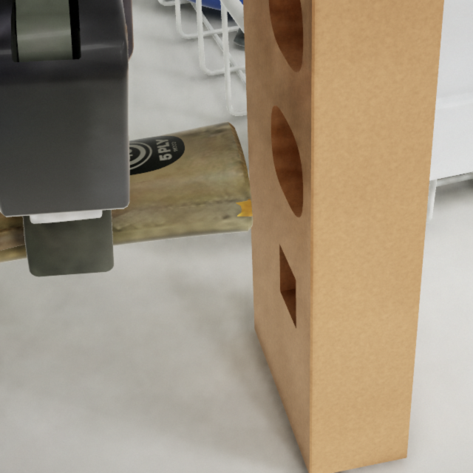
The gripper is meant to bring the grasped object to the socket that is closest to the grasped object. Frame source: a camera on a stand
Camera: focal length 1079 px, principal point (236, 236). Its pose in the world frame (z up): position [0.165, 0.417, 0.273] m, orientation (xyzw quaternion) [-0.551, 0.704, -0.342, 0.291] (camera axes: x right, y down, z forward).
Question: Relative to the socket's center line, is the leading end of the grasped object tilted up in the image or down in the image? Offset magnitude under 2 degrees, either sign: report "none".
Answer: none
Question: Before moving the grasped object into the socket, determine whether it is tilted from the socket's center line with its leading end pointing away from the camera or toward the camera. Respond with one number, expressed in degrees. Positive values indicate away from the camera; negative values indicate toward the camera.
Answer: -5
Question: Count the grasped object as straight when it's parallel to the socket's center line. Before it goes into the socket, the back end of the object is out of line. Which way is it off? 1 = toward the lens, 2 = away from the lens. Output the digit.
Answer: 2
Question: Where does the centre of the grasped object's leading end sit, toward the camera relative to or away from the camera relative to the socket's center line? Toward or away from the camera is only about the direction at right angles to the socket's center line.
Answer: toward
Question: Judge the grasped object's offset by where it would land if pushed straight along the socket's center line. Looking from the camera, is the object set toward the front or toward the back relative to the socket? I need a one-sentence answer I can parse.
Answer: It is set toward the front.
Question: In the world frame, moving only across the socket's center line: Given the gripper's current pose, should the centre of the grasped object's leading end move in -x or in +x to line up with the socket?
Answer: +x
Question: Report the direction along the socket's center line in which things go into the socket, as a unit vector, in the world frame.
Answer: [0.00, -1.00, 0.00]
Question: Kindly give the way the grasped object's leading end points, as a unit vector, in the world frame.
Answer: [-0.08, -1.00, 0.04]
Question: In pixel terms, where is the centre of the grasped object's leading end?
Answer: (243, 175)
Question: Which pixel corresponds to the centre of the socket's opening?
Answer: (286, 160)
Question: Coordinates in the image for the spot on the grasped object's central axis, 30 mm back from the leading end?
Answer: (137, 189)
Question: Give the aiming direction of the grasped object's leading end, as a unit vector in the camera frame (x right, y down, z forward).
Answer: [0.99, -0.14, 0.07]
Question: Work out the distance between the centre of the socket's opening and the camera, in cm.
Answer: 30.9 cm
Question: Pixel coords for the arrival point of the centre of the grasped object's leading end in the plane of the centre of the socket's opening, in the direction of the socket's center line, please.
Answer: (290, 167)
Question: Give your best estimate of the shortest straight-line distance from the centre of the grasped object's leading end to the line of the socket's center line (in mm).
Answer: 4 mm
